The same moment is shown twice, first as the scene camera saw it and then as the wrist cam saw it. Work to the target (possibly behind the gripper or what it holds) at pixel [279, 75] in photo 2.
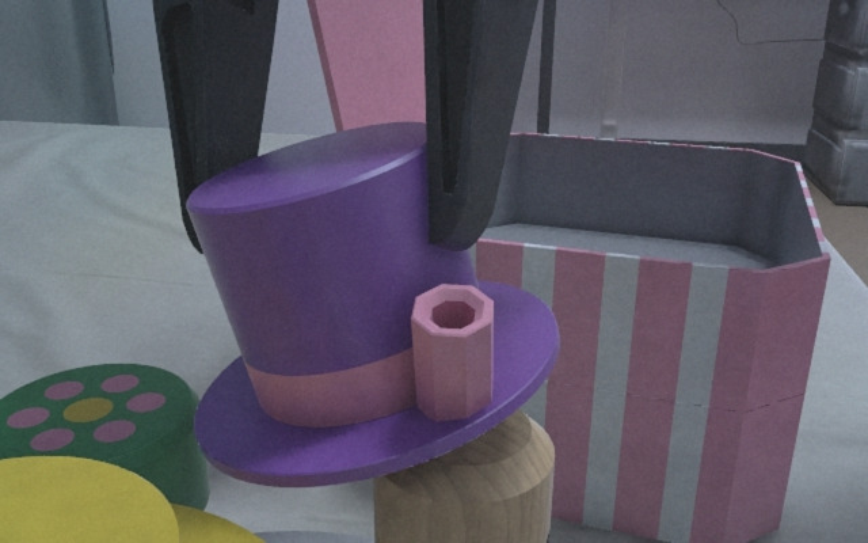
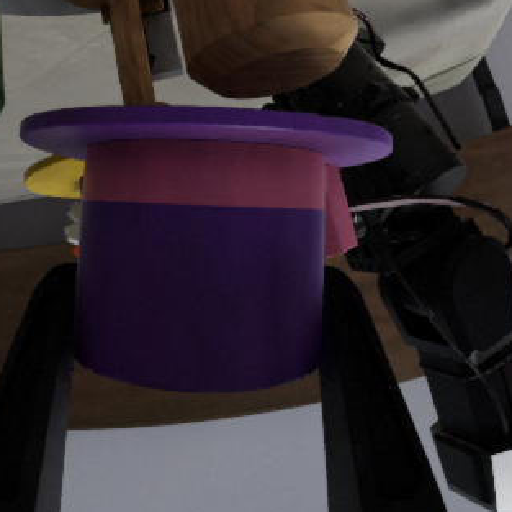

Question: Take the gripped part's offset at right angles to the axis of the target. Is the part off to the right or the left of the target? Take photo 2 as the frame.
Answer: It's off to the left.

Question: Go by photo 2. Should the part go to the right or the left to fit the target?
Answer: It should go to the right.

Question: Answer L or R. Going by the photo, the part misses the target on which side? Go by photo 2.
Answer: L

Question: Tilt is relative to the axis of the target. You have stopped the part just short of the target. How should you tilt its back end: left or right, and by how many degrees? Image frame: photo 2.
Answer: Right, 14°

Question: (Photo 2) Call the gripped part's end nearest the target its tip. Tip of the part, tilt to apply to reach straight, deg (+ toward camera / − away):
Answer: -3°

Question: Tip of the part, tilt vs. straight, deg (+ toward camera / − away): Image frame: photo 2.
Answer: 3°
